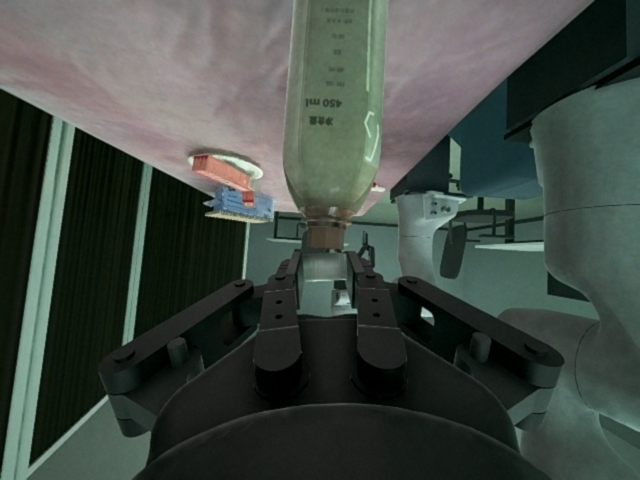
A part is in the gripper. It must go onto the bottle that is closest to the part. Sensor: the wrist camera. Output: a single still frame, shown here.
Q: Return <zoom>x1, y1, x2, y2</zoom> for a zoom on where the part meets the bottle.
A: <zoom>270, 210, 370, 310</zoom>
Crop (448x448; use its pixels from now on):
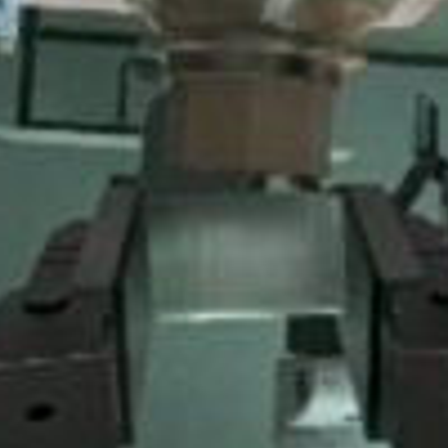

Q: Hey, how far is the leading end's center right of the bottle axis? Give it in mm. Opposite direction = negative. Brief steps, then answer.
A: Leading end at (244, 203), bottle at (246, 172)
Gap along the axis ≈ 4.4 mm
Pushed straight on, it lands at (246, 173)
Its miss has a component of 0.5 px right
Scale that way ≈ 6.9 px/mm
Offset = 0.5 / 6.9 = 0.1 mm
Answer: 0.1

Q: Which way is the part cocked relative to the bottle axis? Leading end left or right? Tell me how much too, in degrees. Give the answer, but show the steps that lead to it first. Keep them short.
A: Leading end at (244, 203)
10 mm back along its center line: (248, 271)
If it were straight, that would be at (240, 271)
The difference has a component of 7.6 px right
At about 6.84 px/mm, that's 7.6 / 6.84 = 1.1 mm
Its rear end leans asin(1.1 / 10) = 6° that way, so its leading end points left
Answer: left, 6°

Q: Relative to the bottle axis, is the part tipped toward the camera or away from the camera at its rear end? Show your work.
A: If it were straight, the part would be seen about 90° from end-on
It's seen about 84° from end-on
Its rear end leans 90 - 84 = 6° toward the camera, so its leading end points away from the camera
Answer: toward
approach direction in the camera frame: [0.07, -1.00, 0.06]
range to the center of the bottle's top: 14.8 cm
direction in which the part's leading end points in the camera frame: [-0.04, -0.98, 0.18]
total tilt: 9°
